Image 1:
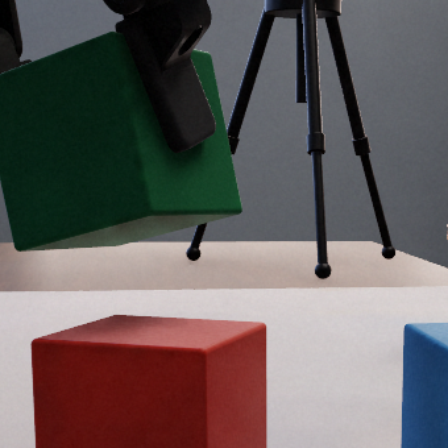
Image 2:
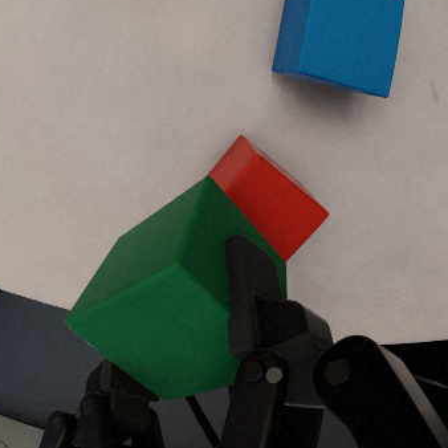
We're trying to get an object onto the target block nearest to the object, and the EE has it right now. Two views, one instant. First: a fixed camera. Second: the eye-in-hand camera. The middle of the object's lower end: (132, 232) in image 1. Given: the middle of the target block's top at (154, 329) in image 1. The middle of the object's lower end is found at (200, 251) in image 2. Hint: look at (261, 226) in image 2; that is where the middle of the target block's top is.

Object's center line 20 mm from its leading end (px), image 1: (118, 165)
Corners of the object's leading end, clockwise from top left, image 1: (13, 252), (150, 214), (245, 213), (117, 246)
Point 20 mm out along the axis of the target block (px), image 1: (153, 257)
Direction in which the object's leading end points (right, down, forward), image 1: [0.20, 0.98, 0.05]
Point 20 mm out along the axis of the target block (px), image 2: (270, 246)
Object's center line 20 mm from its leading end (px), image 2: (190, 285)
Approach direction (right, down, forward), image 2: [0.04, -0.23, 0.97]
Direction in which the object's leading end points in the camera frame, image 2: [0.24, -0.35, 0.90]
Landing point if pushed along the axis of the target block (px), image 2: (198, 225)
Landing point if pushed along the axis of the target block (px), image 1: (134, 314)

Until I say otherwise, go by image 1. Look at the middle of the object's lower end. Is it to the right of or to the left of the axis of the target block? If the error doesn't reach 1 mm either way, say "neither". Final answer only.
Left

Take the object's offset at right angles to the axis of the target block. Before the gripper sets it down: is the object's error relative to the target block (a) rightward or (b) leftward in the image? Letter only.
b

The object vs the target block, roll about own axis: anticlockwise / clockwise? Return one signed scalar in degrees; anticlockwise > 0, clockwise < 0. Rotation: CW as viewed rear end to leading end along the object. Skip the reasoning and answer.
-11

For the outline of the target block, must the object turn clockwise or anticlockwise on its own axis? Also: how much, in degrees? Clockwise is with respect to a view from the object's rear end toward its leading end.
Anticlockwise, 11°

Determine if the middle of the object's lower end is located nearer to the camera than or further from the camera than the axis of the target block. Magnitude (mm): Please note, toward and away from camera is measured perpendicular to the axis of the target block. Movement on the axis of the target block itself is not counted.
Further, 29.1 mm

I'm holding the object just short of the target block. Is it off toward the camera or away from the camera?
It's off away from the camera.

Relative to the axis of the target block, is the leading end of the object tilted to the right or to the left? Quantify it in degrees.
Right, 10°

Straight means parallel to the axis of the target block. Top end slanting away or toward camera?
away

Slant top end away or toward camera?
toward
